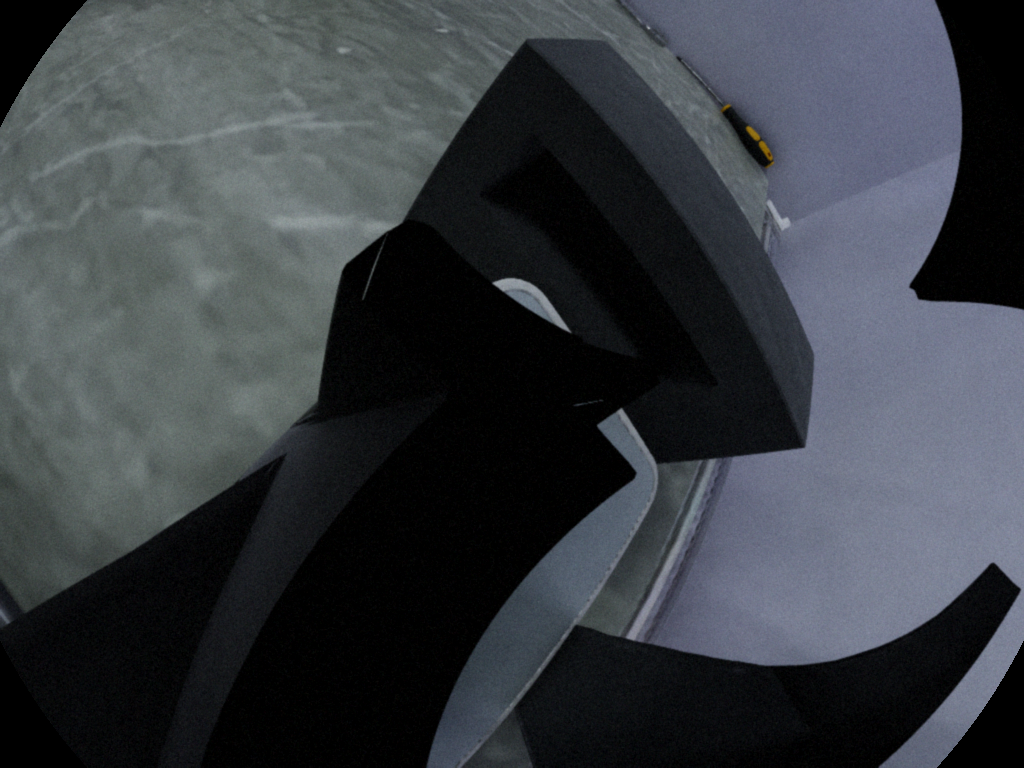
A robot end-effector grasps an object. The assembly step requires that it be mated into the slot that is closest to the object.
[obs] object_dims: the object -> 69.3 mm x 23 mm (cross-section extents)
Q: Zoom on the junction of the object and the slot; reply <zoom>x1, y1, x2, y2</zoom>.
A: <zoom>320, 20, 830, 530</zoom>
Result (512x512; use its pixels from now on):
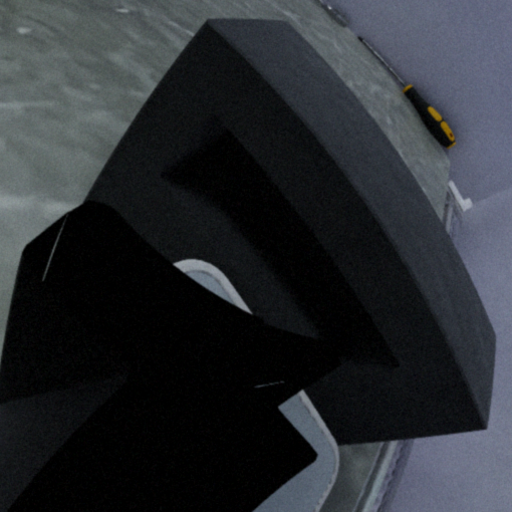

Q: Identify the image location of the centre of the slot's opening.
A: x=280, y=264

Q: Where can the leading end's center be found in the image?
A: x=255, y=369

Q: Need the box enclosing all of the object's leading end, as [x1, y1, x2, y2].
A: [154, 257, 342, 449]

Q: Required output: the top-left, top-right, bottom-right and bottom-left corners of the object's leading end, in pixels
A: x=154, y=278, x=214, y=257, x=342, y=449, x=279, y=438

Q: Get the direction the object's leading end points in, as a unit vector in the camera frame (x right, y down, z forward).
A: [0.58, -0.71, 0.40]

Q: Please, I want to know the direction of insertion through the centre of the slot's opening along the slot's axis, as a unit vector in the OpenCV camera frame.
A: [0.56, -0.65, 0.51]

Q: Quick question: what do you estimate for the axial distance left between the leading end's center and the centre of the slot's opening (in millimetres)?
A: 15

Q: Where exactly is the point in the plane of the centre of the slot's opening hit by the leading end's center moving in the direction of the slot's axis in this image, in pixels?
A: x=283, y=330

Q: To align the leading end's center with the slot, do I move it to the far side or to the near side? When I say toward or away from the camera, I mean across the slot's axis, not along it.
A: Near side

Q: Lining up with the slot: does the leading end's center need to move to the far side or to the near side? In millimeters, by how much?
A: 17 mm to the near side

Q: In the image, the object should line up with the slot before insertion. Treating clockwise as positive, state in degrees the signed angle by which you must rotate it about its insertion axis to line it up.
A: -10.5°

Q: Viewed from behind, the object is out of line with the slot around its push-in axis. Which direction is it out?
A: Clockwise

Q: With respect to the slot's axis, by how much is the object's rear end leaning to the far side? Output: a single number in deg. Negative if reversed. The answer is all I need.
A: 7.3

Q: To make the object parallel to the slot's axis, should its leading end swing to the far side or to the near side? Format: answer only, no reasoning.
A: Far side
